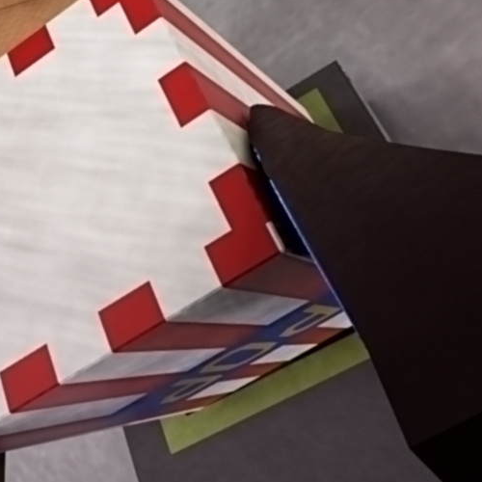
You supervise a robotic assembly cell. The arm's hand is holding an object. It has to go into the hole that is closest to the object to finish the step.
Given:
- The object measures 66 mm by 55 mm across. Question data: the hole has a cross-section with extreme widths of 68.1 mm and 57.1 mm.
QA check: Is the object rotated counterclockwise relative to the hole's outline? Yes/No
Yes
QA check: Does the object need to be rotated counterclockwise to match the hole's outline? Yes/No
No
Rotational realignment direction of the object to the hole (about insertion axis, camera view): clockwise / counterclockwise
clockwise
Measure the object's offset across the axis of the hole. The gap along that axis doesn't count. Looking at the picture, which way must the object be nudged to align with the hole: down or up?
Down
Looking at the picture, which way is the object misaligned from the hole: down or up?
Up
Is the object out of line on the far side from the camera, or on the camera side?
On the camera side, 3.9 mm.
